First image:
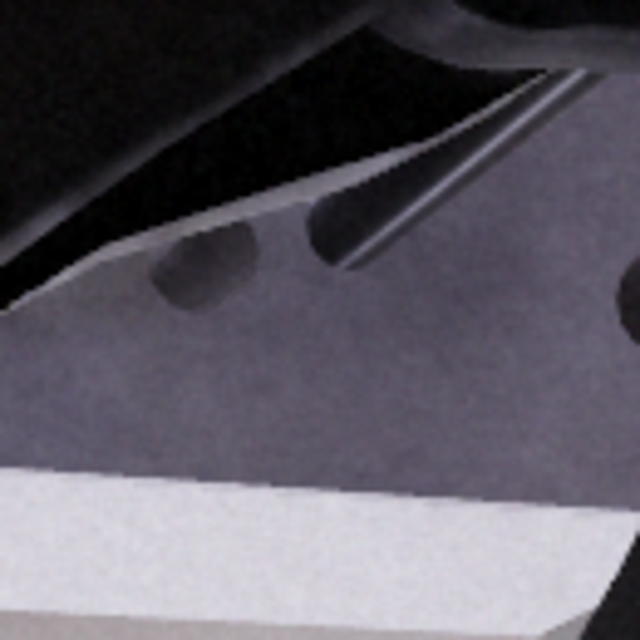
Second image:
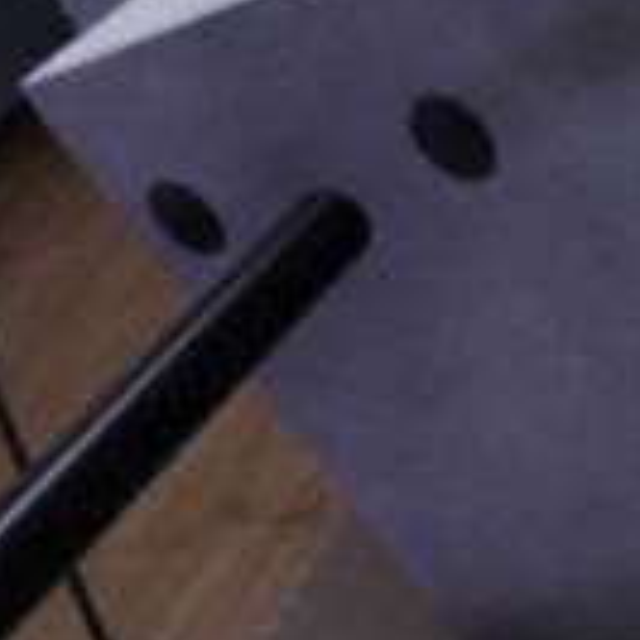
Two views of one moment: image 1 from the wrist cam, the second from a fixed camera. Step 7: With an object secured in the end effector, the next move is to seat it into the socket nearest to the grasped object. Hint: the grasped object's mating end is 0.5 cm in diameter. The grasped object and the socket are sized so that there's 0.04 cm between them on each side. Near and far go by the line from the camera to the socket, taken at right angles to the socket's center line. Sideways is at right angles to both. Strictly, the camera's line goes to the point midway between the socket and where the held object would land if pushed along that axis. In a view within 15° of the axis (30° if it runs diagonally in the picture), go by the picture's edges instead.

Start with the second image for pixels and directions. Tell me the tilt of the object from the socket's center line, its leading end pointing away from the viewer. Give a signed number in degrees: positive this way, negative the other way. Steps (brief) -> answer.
Leading end at (345, 210)
20 mm back along its center line: (112, 453)
If it were straight, that would be at (110, 432)
The difference has a component of 15.8 px away from the viewer
At about 9.37 px/mm, that's 15.8 / 9.37 = 1.7 mm
Its tail end leans asin(1.7 / 20) = 5° that way, so its leading end points toward the viewer
=> -5

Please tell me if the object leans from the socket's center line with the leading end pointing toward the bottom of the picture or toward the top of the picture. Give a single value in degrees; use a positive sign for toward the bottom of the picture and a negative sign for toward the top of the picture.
-2

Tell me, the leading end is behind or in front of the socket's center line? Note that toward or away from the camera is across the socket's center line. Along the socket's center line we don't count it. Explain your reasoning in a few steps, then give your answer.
The second image: leading end at (345, 210), socket at (452, 138)
The first image: leading end at (341, 233), socket at (203, 256)
Let g be the gap along the axis, d the offset away from the second image's camera, and s the offset downward in the second image
s ≈ -1.1 mm
In the second image it looks 7.2 mm out along the axis: 0.78 g + 0.63 d = 7.2
In the first image it looks 4.0 mm across the axis (down is positive): 0.53 d - 0.85 s = 4.0
Solving: g = 4.6 mm, d = 5.8 mm
=> behind

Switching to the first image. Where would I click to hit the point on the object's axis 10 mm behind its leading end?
(416, 169)

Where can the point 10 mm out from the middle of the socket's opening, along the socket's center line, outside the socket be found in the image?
(259, 205)

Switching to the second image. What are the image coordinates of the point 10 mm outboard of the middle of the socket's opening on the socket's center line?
(346, 238)

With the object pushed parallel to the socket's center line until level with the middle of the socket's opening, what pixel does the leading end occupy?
(392, 166)

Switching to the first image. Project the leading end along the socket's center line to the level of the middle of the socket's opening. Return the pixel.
(314, 256)

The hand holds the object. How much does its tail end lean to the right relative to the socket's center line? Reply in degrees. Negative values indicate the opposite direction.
4

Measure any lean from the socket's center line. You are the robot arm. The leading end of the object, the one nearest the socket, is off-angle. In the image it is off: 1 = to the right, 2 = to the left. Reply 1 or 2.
2
